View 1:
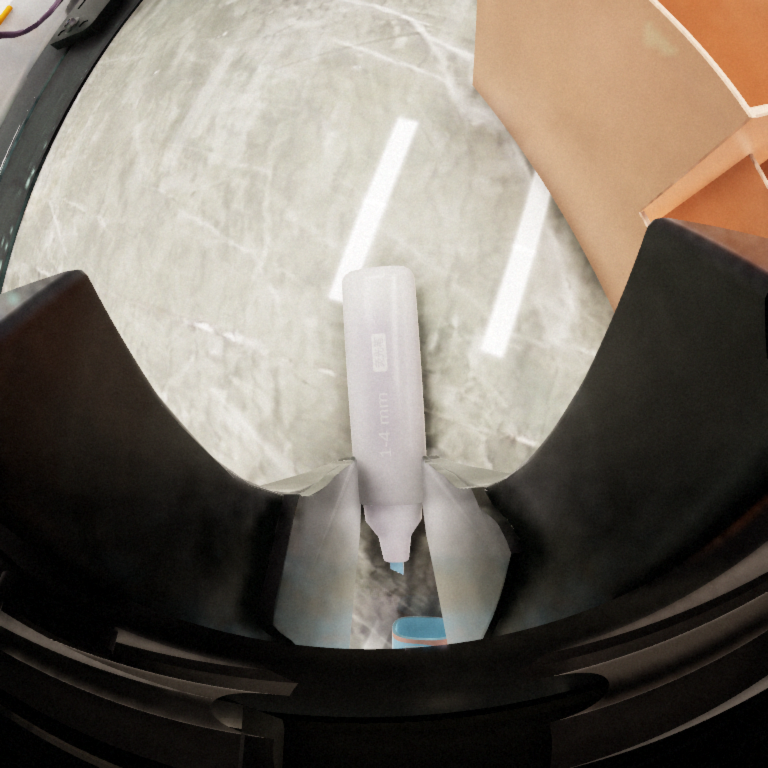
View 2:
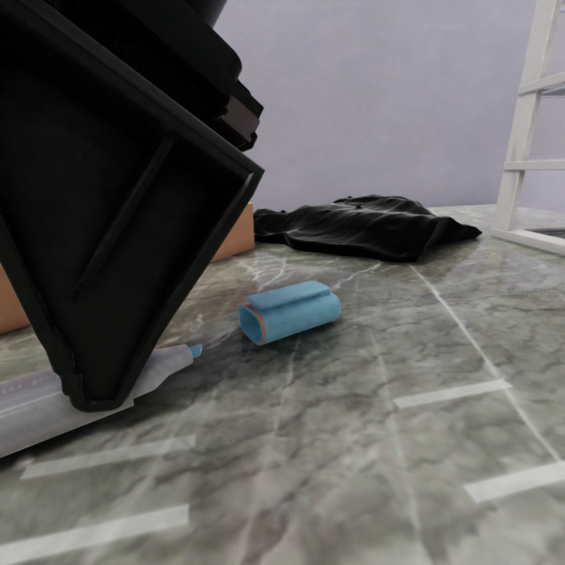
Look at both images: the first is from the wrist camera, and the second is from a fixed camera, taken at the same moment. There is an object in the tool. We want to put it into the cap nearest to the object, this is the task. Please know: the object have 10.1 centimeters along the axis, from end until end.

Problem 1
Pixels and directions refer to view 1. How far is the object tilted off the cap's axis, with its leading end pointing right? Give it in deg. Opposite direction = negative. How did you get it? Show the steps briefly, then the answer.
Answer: Leading end at (400, 573)
50 mm back along its center line: (391, 431)
If it were straight, that would be at (400, 431)
The difference has a component of 9.8 px left
At about 3.18 px/mm, that's 9.8 / 3.18 = 3.1 mm
Its tail end leans asin(3.1 / 50) = 4° that way, so its leading end points right
Final answer: +4
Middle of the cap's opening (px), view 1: (424, 627)
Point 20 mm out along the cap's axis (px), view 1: (426, 583)
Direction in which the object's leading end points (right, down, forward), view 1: [0.07, 1.00, 0.02]
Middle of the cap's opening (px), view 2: (249, 324)
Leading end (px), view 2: (203, 347)
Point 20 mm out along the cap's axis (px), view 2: (206, 337)
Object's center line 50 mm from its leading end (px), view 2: (43, 401)
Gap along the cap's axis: 24.1 mm
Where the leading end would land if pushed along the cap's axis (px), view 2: (259, 330)
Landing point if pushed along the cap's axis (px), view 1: (399, 628)

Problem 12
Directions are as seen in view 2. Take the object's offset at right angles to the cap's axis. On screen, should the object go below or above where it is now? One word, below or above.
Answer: above
